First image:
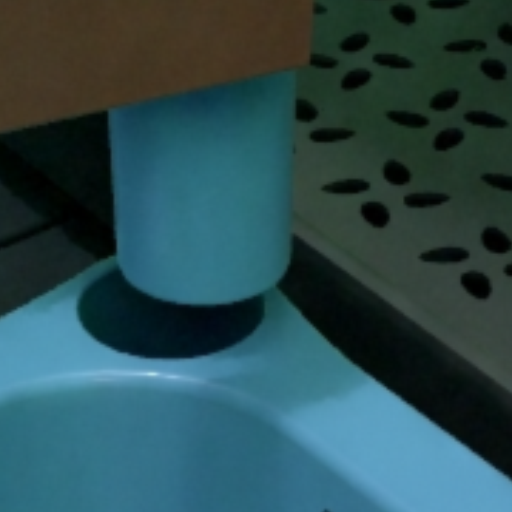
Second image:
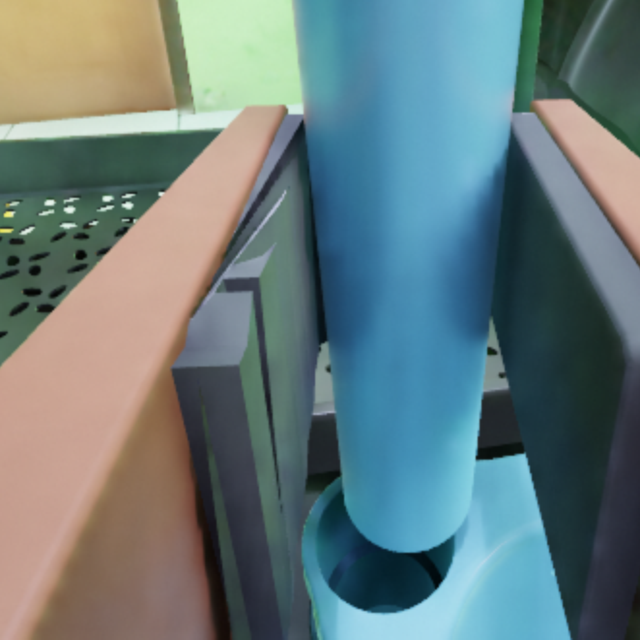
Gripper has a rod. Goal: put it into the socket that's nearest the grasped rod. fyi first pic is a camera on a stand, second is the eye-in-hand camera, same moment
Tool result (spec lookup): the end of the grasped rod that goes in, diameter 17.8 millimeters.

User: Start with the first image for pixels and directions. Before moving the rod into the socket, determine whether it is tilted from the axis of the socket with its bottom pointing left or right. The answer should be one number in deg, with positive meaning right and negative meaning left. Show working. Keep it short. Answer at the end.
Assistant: Bottom at (204, 266)
10 mm back along its center line: (202, 180)
If it were straight, that would be at (203, 180)
The difference has a component of 0.2 px left
At about 10.08 px/mm, that's 0.2 / 10.08 = 0.0 mm
Its top leans asin(0.0 / 10) = 0° that way
Final answer: 0
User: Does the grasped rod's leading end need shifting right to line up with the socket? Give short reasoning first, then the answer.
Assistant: Bottom at (204, 266), socket at (171, 304)
Gap along the axis ≈ 5.7 mm
Pushed straight in, it lands at (205, 313)
Its miss has a component of 33.9 px right
Scale that way ≈ 9.68 px/mm
Offset = 33.9 / 9.68 = 3.5 mm
Final answer: no
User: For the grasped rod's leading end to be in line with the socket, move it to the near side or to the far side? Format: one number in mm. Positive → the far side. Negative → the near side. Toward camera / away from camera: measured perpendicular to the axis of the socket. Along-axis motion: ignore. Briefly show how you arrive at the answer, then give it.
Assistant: The first image: bottom at (204, 266), socket at (171, 304)
The second image: bottom at (407, 492), socket at (385, 534)
Let g be the gap along the axis, d the offset away from the first image's camera, and s the offset to the right in the first image
s ≈ 3.5 mm
In the first image it looks 3.8 mm out along the axis: 0.83 g + 0.55 d = 3.8
In the second image it looks 3.1 mm across the axis (right is positive): -0.9 d + 0.43 s = 3.1
Solving: g = 5.8 mm, d = -1.8 mm
Final answer: 1.8
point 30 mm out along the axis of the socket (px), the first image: (164, 43)
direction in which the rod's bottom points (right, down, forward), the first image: [0.01, 0.79, 0.61]
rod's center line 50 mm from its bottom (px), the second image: (407, 176)
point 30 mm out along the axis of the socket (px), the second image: (384, 381)
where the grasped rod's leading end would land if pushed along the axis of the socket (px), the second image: (406, 517)
